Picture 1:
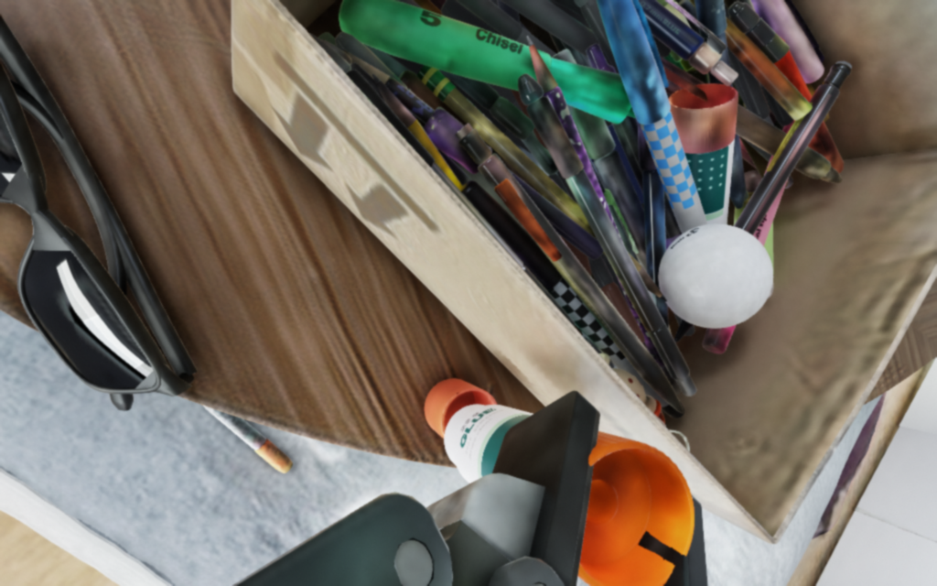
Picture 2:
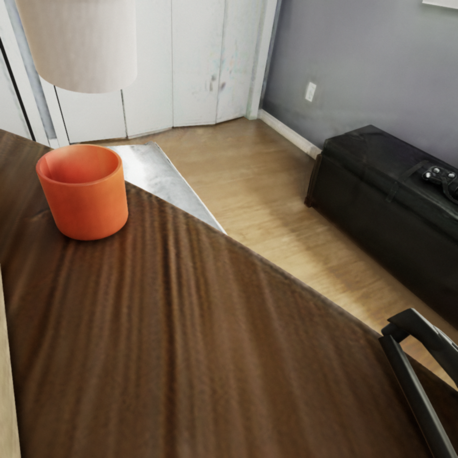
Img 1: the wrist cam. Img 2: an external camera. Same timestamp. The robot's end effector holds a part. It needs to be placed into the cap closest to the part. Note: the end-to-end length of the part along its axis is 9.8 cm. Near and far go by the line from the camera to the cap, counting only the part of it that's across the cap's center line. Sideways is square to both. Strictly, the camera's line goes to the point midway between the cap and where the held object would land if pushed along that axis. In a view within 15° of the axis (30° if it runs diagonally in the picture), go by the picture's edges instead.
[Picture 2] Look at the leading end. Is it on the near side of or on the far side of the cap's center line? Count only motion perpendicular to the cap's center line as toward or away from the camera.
near side
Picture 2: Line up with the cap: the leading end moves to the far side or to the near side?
far side
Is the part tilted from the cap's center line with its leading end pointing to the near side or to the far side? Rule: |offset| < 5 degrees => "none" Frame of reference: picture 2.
far side
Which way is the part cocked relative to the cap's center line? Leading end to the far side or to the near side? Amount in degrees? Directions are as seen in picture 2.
11 degrees to the far side
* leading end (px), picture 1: (476, 438)
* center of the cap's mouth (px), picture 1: (471, 419)
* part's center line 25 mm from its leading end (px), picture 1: (499, 449)
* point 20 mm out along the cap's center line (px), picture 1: (491, 432)
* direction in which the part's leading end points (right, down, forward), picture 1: [-0.26, 0.12, 0.96]
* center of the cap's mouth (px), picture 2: (80, 162)
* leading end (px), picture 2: (88, 67)
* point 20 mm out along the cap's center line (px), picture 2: (66, 102)
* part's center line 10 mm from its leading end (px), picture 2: (81, 22)
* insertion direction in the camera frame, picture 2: [-0.13, 0.72, 0.68]
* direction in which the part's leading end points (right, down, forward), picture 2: [-0.21, 0.58, 0.78]
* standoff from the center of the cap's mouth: 32.1 mm
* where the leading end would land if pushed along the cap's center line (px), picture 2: (107, 175)
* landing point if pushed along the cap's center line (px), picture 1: (445, 415)
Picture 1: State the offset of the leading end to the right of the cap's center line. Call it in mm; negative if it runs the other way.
-11.3
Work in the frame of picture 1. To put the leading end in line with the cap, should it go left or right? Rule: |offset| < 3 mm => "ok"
right
